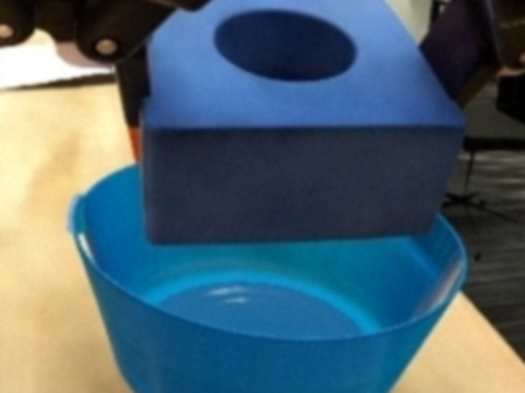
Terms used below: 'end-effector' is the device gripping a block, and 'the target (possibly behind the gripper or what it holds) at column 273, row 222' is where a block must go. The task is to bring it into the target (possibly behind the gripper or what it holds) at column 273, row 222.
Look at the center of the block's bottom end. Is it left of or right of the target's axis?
Left
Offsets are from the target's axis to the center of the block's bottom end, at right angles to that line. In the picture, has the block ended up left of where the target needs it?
Yes
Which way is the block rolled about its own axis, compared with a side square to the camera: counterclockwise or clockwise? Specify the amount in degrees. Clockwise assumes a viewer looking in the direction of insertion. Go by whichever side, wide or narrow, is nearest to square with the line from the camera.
Counterclockwise, 14°
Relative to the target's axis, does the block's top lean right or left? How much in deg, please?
Right, 2°
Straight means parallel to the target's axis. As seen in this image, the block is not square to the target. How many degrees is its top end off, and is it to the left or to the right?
2 degrees, to the right
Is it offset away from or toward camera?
Away
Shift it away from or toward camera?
Toward
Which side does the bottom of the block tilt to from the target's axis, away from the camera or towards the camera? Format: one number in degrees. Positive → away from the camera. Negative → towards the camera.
18
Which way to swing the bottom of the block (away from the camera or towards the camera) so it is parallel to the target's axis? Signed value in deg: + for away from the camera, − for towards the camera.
-18
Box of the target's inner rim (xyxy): [83, 154, 462, 337]
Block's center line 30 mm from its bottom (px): (280,62)
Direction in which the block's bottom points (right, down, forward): [0.02, 0.76, 0.65]
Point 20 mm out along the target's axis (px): (280,160)
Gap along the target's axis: 21.1 mm
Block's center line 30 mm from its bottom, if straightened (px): (278,50)
